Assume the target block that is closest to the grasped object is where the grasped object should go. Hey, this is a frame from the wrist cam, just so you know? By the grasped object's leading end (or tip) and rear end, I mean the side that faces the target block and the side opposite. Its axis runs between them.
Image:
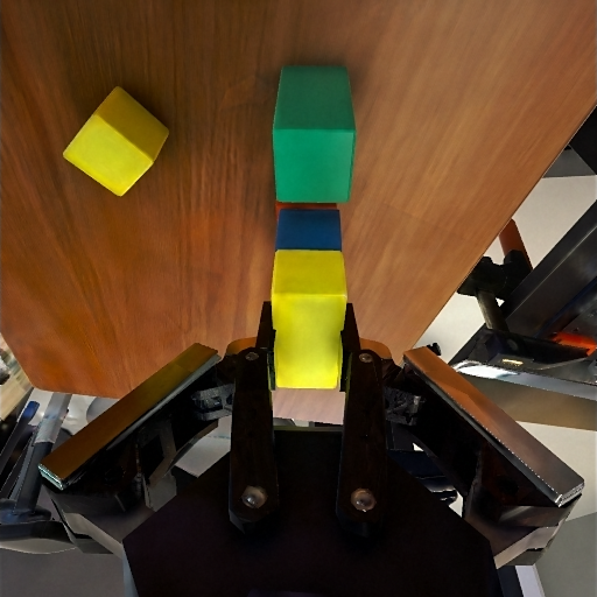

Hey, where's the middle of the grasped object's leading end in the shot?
[307, 300]
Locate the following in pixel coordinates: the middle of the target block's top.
[307, 296]
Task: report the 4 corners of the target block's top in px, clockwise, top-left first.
[273, 248], [343, 249], [333, 334], [279, 333]
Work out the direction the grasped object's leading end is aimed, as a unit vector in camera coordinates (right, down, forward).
[0.02, -0.68, 0.73]
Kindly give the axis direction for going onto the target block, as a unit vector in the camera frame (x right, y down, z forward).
[0.03, -0.75, 0.66]
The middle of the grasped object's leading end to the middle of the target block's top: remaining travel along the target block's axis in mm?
4.1 mm
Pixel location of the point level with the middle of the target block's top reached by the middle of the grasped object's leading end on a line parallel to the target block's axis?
[307, 294]
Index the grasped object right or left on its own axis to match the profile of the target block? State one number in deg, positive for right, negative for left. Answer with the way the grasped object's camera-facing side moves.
-0.4
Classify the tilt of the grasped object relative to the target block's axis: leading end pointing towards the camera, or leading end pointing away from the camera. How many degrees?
Away, 5.8 deg
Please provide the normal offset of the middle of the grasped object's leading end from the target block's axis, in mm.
1.8 mm
